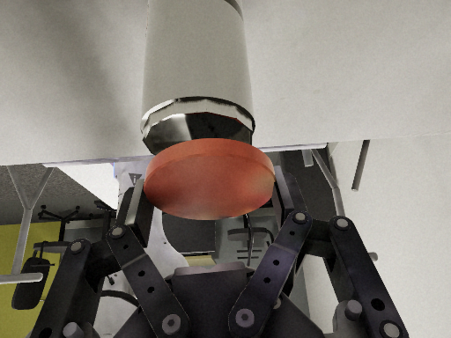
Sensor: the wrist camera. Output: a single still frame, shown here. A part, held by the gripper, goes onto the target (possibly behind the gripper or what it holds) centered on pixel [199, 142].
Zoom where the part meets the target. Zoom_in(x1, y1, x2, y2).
zoom_in(80, 50, 330, 300)
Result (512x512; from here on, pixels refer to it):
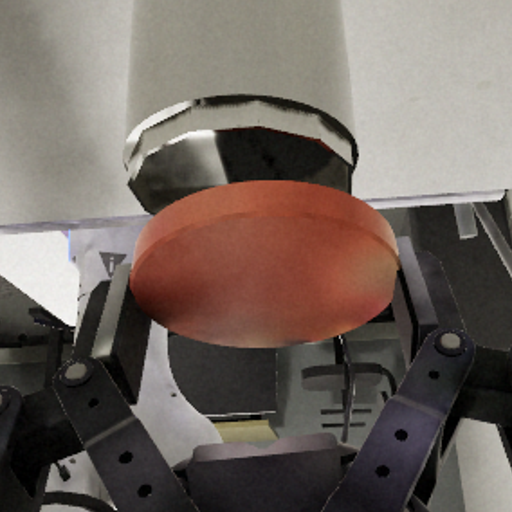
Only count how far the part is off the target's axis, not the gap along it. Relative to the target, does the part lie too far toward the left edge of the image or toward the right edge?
It lies too far toward the right edge.
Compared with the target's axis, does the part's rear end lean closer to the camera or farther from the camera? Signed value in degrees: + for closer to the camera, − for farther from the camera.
+10.3
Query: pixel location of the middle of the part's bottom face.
[267, 262]
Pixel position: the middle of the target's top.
[243, 189]
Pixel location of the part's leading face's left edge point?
[135, 266]
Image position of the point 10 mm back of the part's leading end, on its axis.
[268, 292]
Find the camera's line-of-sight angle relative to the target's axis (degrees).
61.8
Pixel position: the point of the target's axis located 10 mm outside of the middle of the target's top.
[244, 219]
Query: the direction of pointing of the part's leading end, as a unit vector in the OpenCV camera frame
[-0.06, -0.83, 0.55]
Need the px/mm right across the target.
3.3
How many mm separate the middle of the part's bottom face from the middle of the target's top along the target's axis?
24.4 mm
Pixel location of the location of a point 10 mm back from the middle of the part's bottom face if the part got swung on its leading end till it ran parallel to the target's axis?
[268, 294]
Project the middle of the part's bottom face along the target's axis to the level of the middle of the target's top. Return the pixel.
[264, 188]
